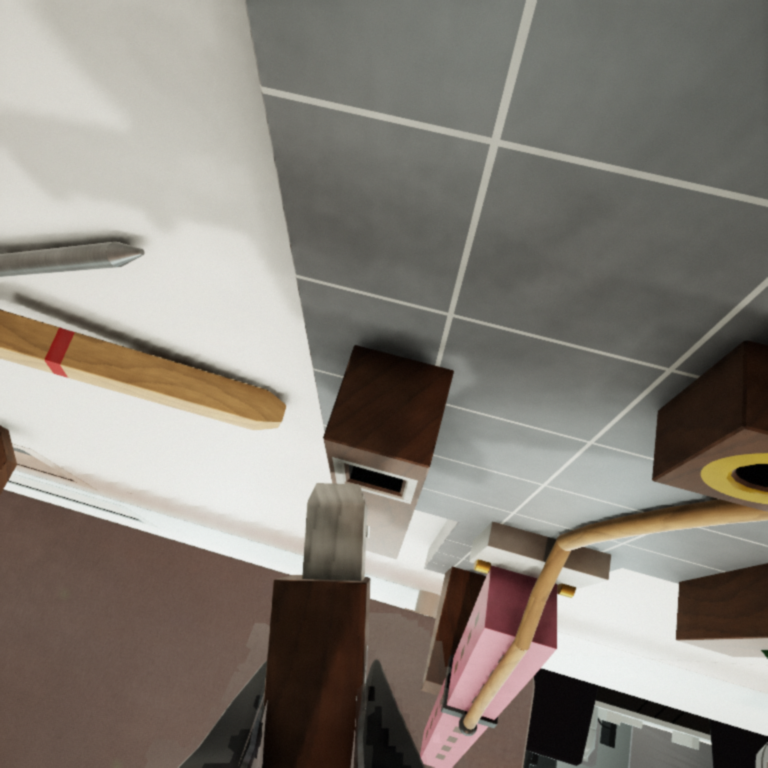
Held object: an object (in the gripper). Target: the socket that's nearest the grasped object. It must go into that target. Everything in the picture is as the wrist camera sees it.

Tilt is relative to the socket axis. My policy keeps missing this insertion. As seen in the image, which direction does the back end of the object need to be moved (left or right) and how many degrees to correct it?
Left, 14.4 degrees
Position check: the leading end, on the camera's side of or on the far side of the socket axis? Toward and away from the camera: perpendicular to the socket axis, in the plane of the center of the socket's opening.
camera's side
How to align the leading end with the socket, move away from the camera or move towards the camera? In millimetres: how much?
2.4 mm away
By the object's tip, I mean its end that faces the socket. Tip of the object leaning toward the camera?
Yes
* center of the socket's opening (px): (374, 482)
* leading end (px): (339, 486)
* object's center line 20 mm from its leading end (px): (333, 602)
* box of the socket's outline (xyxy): [344, 463, 405, 498]
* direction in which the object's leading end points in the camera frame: [0.03, -0.96, 0.28]
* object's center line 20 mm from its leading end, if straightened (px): (304, 598)
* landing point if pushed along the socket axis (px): (345, 469)
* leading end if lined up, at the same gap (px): (369, 498)
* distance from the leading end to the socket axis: 6.3 mm
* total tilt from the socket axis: 16.1 degrees
